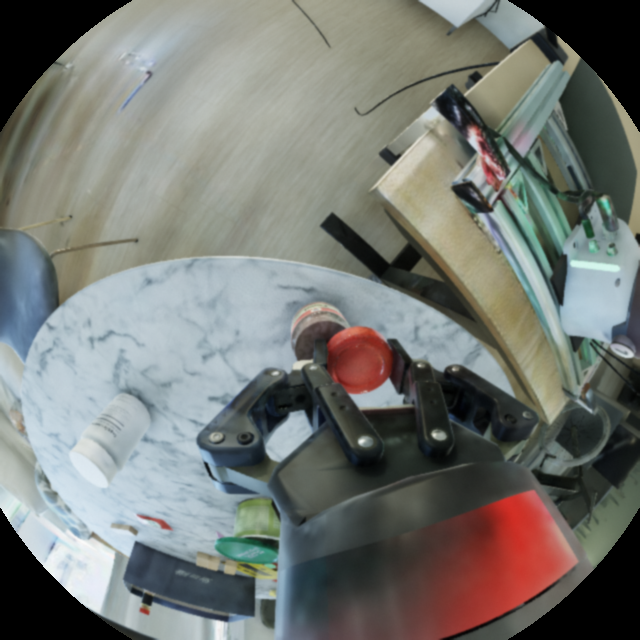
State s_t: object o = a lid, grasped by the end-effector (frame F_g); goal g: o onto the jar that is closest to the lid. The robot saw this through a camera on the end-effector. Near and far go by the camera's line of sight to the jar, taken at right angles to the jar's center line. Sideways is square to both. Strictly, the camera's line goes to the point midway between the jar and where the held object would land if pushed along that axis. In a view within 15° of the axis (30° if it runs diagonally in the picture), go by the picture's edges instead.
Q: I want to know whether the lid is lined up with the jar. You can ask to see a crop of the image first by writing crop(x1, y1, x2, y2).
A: crop(220, 260, 420, 460)
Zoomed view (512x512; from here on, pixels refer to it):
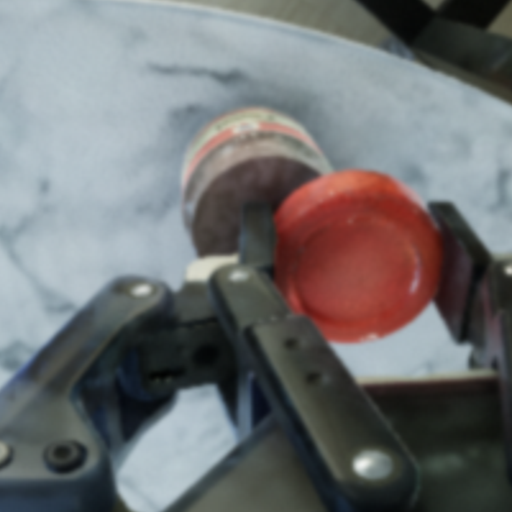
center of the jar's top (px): (268, 229)
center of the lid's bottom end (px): (351, 247)
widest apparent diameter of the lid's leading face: 170 px
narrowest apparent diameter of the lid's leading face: 144 px
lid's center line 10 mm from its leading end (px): (356, 268)
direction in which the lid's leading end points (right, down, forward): [0.00, -0.38, 0.92]
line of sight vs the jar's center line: 24°
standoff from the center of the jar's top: 7.3 mm
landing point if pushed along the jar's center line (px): (344, 236)
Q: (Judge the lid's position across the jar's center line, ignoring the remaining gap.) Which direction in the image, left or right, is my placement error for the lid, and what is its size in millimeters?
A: Right, 17.4 mm
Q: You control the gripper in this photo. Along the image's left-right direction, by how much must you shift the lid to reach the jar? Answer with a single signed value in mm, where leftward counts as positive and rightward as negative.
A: +17.4 mm
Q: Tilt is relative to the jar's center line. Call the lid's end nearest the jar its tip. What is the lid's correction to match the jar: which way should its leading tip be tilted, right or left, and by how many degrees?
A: Left, 8 degrees
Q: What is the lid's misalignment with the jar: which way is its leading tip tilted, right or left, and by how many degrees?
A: Right, 8 degrees
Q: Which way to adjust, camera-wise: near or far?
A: Near.
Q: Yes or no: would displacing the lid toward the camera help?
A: Yes
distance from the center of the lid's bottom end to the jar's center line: 20.6 mm
